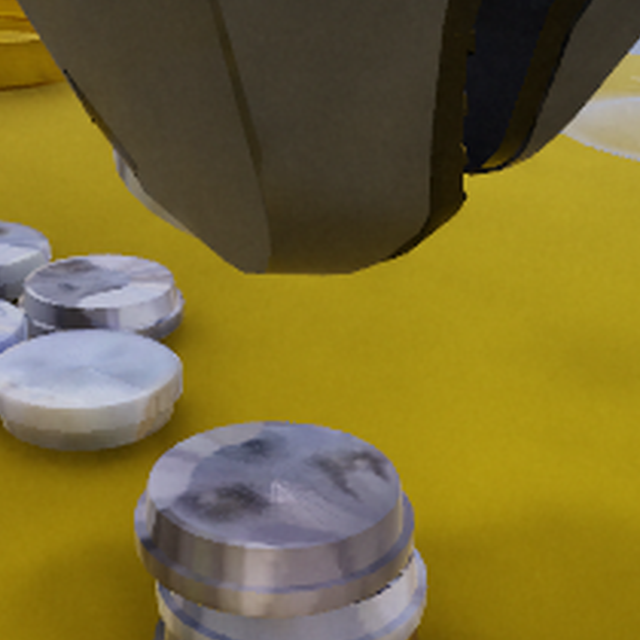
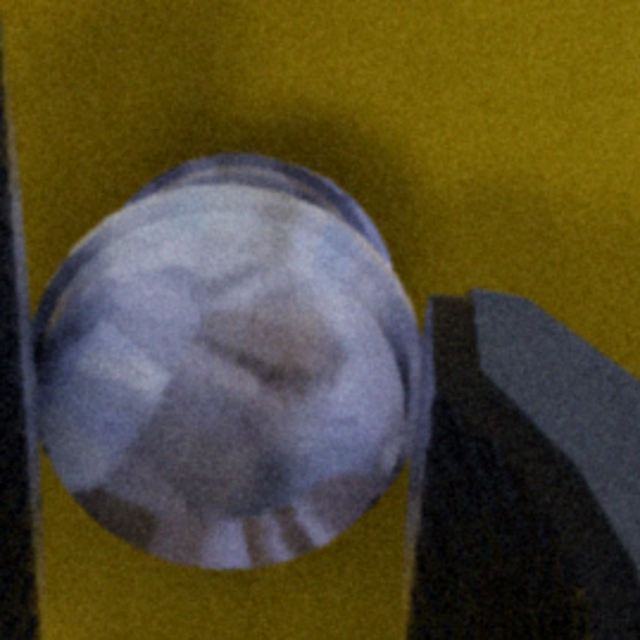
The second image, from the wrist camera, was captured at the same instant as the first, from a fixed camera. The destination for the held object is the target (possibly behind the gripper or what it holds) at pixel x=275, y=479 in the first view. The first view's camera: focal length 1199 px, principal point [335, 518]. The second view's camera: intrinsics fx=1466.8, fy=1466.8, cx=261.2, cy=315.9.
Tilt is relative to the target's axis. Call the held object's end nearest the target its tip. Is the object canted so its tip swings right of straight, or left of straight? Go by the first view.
Left
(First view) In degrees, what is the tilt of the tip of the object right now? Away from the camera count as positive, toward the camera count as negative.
+14°
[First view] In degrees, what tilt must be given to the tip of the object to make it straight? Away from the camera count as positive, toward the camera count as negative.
-14°
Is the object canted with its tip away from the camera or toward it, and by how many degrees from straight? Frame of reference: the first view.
Tip away from the camera, 14°
